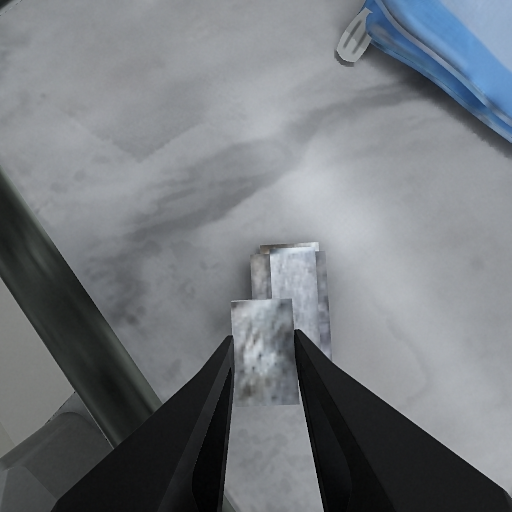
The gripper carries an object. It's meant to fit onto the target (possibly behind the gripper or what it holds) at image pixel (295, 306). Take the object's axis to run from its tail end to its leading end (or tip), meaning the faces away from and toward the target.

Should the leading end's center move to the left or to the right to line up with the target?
Right
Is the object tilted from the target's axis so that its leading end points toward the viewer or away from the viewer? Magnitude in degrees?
3.0 deg away
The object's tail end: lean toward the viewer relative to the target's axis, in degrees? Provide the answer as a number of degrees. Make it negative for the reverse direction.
3.0
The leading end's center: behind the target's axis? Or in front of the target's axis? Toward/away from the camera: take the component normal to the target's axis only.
Behind
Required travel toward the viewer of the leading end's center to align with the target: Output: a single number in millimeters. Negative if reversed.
11.6
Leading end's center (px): (264, 348)
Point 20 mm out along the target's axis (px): (301, 314)
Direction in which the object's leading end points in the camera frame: [0.03, 0.09, 1.00]
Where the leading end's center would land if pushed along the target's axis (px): (263, 336)
